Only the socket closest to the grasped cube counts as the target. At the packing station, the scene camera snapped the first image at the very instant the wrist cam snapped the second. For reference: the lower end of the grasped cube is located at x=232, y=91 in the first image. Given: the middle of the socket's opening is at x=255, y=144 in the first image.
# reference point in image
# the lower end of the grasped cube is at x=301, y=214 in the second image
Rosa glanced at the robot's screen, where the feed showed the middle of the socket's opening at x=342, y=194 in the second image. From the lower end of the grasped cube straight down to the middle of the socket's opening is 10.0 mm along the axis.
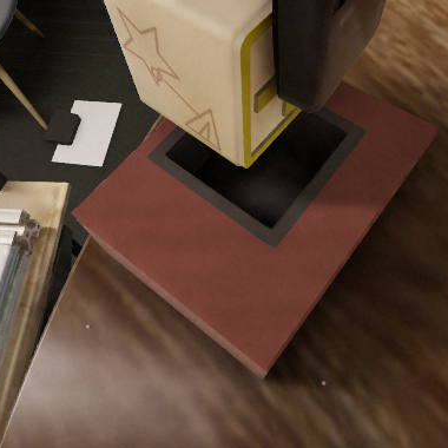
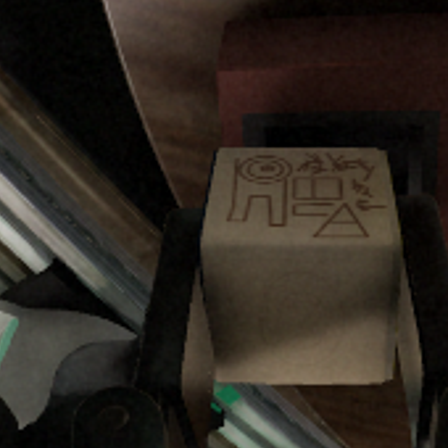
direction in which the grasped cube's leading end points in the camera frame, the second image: [0.03, -0.44, 0.90]
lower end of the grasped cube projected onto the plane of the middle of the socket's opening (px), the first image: x=233, y=122
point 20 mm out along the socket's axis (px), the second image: x=348, y=254
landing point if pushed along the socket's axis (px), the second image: x=301, y=186
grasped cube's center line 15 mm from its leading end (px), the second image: x=302, y=261
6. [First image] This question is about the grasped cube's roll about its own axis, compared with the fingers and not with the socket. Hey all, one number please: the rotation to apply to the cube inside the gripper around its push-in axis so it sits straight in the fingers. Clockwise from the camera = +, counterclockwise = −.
-2.1°
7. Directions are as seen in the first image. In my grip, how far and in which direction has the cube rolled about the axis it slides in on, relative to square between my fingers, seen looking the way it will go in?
2.1° clockwise
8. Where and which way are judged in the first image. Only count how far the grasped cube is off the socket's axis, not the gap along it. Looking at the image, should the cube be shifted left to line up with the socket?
No
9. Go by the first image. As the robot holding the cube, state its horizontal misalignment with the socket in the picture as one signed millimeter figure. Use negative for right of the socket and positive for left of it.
+5 mm
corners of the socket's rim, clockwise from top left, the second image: x=258, y=128, x=423, y=121, x=417, y=253, x=268, y=260
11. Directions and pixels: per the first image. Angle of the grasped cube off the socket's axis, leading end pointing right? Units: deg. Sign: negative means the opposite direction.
-0.3
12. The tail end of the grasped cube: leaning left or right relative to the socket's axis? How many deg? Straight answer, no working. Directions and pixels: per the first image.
0.3° right
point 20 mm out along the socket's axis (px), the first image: x=257, y=78
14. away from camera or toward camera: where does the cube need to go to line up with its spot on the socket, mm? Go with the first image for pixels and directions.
toward camera, 7 mm
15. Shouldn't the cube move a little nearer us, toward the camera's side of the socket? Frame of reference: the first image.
Yes
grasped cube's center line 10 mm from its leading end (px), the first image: x=230, y=53
